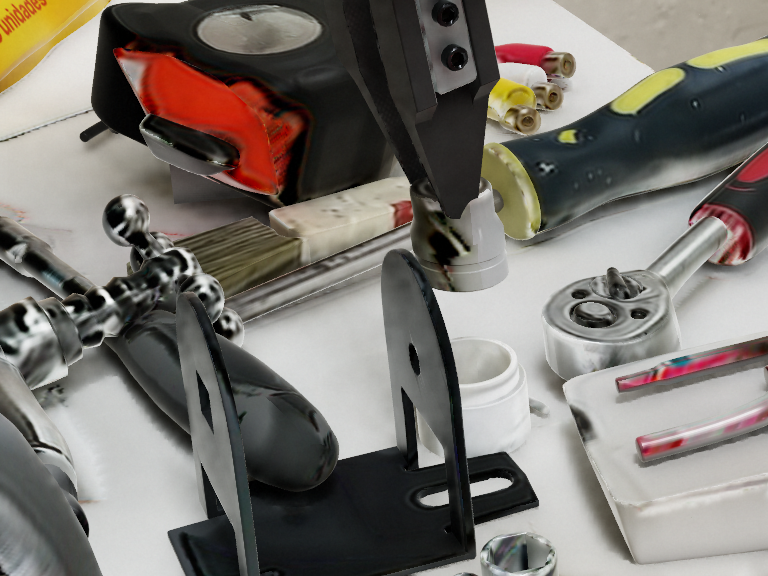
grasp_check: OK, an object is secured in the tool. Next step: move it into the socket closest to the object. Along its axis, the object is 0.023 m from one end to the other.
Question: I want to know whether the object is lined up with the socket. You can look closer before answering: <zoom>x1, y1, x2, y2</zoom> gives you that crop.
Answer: <zoom>310, 150, 670, 510</zoom>
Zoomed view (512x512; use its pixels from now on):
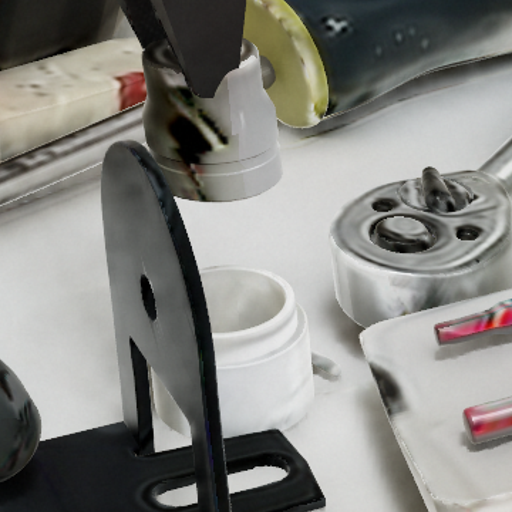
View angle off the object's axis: 62.8°
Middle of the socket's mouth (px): (223, 300)
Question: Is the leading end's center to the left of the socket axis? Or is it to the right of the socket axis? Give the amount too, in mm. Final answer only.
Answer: Right, 0.4 mm
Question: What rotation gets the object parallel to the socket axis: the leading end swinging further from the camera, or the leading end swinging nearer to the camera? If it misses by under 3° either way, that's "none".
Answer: none
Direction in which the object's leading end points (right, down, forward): [0.09, 0.88, 0.46]
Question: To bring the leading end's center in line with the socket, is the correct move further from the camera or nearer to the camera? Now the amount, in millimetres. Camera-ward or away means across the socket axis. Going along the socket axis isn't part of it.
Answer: Further, 12.1 mm
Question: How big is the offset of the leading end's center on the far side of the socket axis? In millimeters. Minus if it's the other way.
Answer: -12.1
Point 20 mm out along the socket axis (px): (216, 193)
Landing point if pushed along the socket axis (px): (228, 336)
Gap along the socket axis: 29.1 mm
